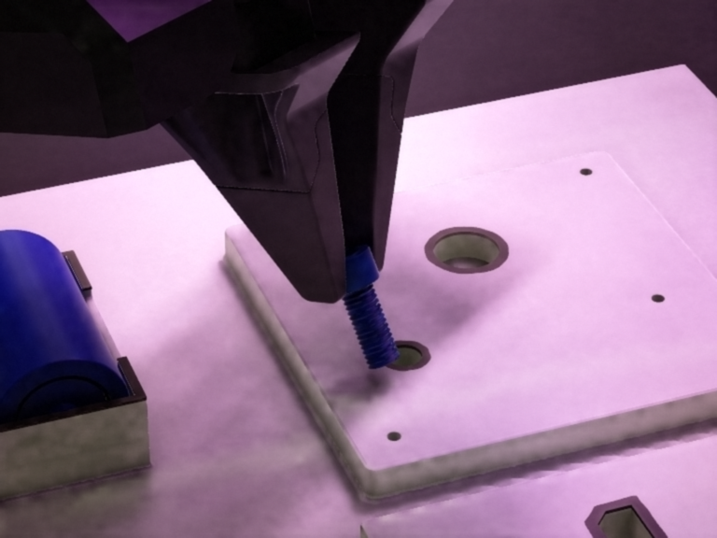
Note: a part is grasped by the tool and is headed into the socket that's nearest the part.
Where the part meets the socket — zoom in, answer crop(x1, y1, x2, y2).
crop(260, 210, 520, 470)
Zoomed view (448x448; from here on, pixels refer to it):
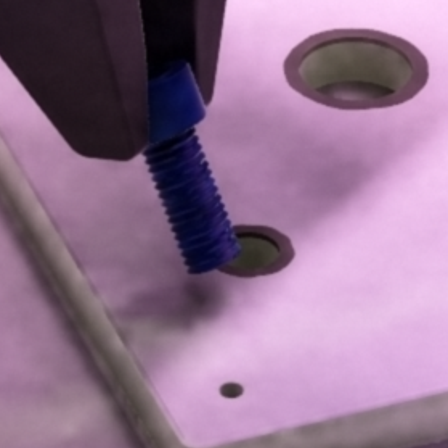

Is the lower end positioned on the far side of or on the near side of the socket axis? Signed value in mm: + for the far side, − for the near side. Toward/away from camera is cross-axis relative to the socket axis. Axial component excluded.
-9.1

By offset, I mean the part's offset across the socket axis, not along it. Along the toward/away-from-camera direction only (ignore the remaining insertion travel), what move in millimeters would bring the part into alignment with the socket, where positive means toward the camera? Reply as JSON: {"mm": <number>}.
{"mm": -9.1}

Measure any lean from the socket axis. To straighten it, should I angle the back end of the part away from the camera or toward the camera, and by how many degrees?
Toward the camera, 21.2 degrees

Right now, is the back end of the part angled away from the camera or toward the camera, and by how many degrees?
Away from the camera, 21.2 degrees

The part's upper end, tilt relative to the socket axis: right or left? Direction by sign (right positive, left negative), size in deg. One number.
-20.7

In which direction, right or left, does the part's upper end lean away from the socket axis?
left

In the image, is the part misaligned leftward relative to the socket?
Yes

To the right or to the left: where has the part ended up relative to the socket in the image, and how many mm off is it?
To the left, 4.8 mm

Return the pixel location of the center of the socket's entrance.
(248, 250)

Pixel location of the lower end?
(214, 262)

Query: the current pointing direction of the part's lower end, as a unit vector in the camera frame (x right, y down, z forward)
[0.35, 0.91, 0.21]

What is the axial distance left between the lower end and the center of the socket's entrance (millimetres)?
4.6

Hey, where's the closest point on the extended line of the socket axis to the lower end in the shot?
(248, 224)

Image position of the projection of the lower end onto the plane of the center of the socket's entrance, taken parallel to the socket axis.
(214, 288)
